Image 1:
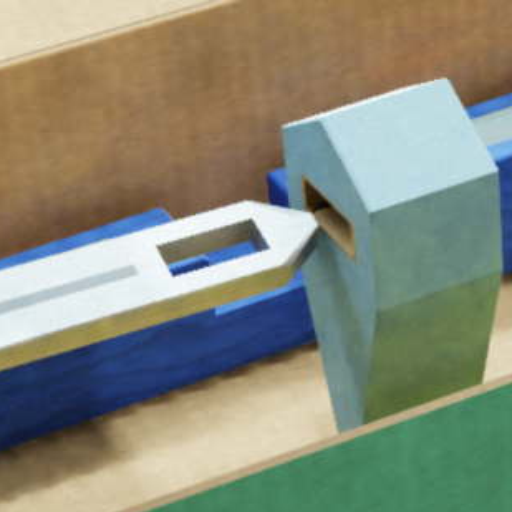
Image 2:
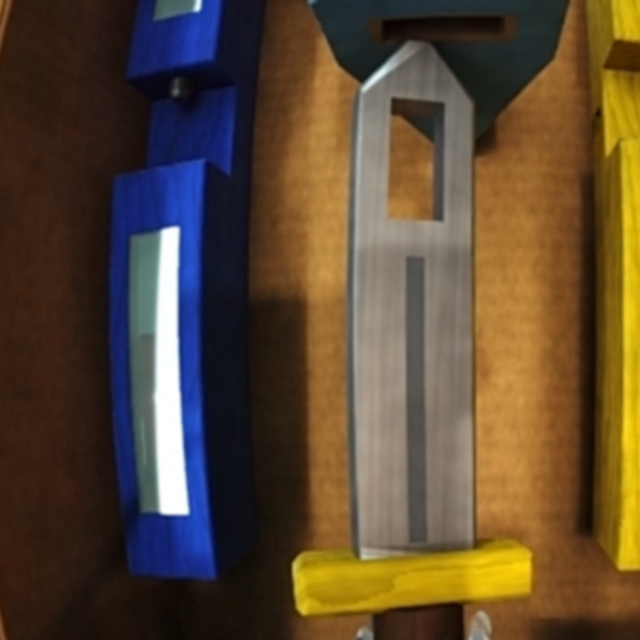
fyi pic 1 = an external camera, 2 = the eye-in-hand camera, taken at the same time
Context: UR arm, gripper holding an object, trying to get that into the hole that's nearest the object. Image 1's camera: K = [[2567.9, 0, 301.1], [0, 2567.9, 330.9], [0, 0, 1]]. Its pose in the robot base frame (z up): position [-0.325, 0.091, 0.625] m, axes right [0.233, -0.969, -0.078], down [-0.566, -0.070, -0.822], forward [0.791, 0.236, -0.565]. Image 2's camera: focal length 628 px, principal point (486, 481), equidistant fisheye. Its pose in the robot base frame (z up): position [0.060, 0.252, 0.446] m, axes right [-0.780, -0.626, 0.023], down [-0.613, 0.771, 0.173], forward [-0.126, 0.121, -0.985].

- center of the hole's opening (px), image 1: (328, 217)
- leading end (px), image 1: (315, 229)
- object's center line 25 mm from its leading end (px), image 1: (204, 261)
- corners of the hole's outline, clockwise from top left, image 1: (303, 177), (350, 223), (353, 258), (307, 211)
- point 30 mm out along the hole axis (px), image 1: (193, 261)
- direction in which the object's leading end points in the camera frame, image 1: [0.90, -0.27, 0.33]
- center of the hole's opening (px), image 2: (442, 29)
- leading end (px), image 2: (415, 48)
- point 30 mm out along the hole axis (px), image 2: (442, 189)
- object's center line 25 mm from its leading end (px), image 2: (411, 174)
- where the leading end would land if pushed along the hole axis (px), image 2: (415, 43)
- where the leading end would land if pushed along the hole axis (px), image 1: (319, 227)
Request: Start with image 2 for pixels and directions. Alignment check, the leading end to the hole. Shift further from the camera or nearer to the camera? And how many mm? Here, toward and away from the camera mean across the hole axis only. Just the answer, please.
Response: 5 mm nearer
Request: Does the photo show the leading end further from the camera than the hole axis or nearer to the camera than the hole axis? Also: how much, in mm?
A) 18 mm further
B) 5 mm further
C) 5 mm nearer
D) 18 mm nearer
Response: B
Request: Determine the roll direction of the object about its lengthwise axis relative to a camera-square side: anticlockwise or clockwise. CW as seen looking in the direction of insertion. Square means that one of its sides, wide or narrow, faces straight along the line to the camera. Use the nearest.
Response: clockwise
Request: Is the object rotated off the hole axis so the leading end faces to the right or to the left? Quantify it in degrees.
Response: 1° right
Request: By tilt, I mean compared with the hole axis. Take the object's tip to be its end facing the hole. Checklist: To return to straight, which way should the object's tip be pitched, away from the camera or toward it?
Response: The tip should be pitched 2° toward the camera.
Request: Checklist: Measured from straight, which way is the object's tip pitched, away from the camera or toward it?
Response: The tip is pitched 2° away from the camera.
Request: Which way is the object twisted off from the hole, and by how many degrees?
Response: Clockwise, 18°
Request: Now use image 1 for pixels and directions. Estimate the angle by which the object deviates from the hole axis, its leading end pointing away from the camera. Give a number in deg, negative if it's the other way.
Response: 1
